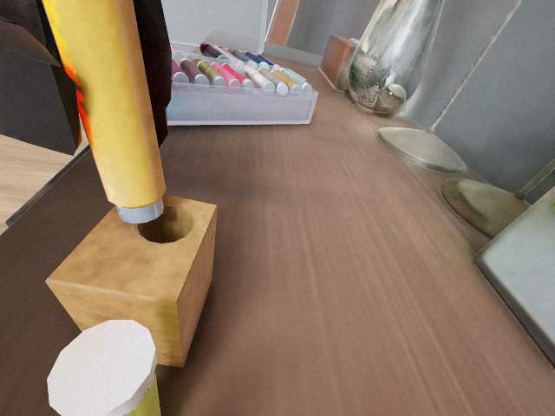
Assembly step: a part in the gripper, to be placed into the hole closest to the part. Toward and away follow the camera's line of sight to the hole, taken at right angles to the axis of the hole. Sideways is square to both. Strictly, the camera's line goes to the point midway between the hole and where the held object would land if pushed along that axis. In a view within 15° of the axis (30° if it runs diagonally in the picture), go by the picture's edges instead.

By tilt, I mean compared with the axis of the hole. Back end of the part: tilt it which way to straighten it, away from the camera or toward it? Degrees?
Toward the camera, 10°
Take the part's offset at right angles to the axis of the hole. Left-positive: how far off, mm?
6.2 mm
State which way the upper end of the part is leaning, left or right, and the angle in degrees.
Left, 3 degrees
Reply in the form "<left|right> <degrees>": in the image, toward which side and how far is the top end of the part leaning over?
left 3
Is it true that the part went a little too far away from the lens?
Yes
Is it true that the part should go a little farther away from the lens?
No
